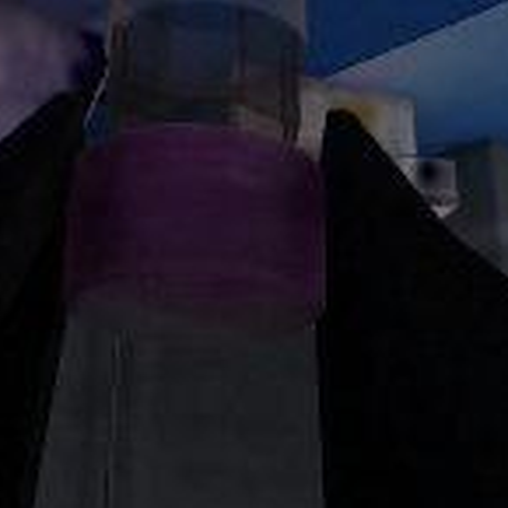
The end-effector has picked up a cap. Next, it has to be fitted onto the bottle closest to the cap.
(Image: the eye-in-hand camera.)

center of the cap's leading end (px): (198, 182)
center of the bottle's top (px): (202, 138)
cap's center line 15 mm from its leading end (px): (193, 300)
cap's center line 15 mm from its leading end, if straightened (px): (194, 303)
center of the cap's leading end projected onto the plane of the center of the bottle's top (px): (199, 136)
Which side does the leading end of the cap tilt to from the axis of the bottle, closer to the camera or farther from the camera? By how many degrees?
farther, 4.8°
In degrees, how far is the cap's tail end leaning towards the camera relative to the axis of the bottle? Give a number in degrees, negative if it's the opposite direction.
4.8
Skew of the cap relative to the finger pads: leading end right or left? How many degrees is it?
left, 1.7°
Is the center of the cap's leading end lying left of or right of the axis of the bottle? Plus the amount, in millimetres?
left, 0.3 mm
